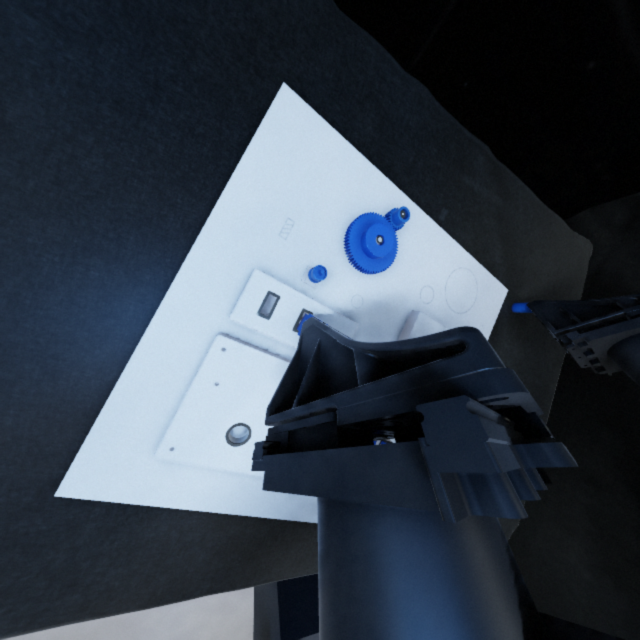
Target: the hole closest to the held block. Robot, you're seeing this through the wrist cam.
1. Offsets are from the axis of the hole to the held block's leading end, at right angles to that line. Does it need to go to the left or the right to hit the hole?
right
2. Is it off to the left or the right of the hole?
left
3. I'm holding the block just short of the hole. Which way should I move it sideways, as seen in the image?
Right.
